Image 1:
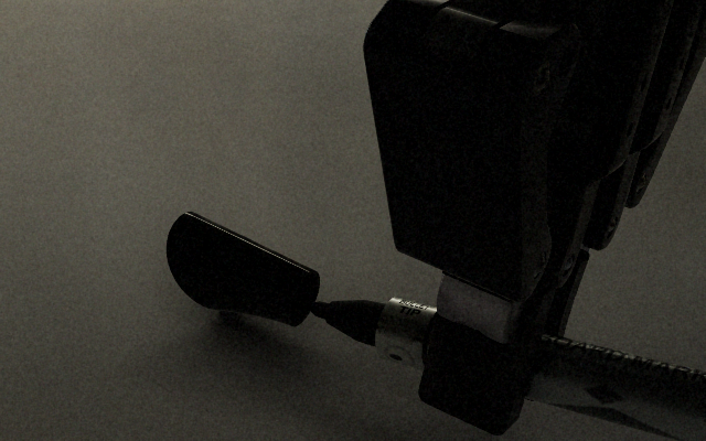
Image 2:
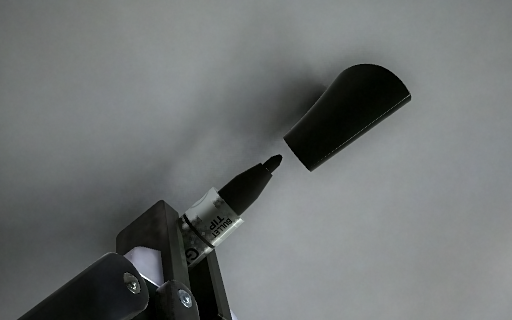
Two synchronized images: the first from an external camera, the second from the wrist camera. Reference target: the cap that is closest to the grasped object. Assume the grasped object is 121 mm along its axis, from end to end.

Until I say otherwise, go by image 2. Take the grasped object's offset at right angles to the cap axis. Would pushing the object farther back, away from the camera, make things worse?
No
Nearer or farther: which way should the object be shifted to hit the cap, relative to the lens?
Farther
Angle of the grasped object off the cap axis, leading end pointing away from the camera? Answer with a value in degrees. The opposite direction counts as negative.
11
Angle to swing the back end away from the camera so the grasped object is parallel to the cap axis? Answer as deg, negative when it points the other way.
11
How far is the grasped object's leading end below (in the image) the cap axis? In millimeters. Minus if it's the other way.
-3.0
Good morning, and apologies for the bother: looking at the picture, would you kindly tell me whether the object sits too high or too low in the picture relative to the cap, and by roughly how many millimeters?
Too high, by 3.0 mm
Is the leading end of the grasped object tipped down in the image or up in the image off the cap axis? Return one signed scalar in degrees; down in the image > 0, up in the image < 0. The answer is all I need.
-4
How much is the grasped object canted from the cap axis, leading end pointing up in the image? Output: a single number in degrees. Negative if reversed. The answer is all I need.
4
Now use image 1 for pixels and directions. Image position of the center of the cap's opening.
[304, 298]
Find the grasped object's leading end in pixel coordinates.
[308, 306]
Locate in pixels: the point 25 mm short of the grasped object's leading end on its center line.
[395, 329]
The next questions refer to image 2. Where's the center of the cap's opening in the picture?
[297, 154]
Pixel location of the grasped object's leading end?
[281, 155]
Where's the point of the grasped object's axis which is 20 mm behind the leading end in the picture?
[237, 195]
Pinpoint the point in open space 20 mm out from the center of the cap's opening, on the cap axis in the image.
[252, 190]
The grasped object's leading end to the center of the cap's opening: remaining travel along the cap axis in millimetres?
3.9 mm
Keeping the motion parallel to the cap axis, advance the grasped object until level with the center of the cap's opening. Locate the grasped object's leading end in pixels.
[290, 147]
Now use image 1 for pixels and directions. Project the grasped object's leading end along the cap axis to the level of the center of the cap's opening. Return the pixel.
[295, 300]
